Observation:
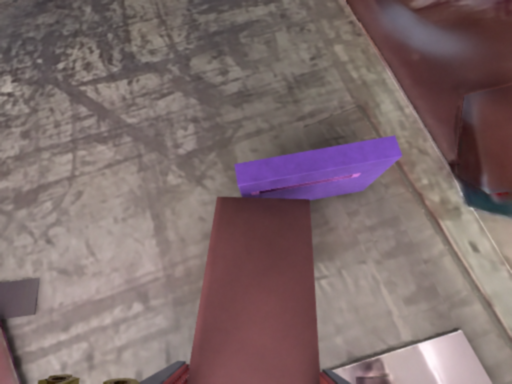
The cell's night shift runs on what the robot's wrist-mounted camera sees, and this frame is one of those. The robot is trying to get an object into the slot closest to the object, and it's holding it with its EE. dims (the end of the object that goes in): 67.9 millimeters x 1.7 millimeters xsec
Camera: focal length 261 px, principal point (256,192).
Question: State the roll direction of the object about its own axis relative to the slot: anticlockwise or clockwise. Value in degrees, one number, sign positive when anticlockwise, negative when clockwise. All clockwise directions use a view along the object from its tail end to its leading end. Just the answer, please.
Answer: -3

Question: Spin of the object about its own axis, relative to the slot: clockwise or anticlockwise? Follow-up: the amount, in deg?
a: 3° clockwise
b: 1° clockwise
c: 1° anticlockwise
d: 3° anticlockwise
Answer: a

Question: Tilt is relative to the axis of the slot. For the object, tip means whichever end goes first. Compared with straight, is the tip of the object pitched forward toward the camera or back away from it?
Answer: The tip is pitched back away from the camera.

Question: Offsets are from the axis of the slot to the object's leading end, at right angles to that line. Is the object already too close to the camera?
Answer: Yes

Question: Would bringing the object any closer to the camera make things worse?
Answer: Yes

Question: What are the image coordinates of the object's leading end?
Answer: (263,197)

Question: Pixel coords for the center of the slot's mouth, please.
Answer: (305,184)

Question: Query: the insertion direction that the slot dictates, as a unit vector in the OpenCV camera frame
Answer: [-0.17, -0.94, 0.30]

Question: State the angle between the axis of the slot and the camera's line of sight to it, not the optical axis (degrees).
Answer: 73°

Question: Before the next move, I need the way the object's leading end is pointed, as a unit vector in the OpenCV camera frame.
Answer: [0.06, -0.84, 0.53]

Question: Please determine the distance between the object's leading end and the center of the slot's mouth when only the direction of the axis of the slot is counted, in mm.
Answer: 7 mm

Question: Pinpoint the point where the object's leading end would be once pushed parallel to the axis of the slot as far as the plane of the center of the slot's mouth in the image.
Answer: (261,189)
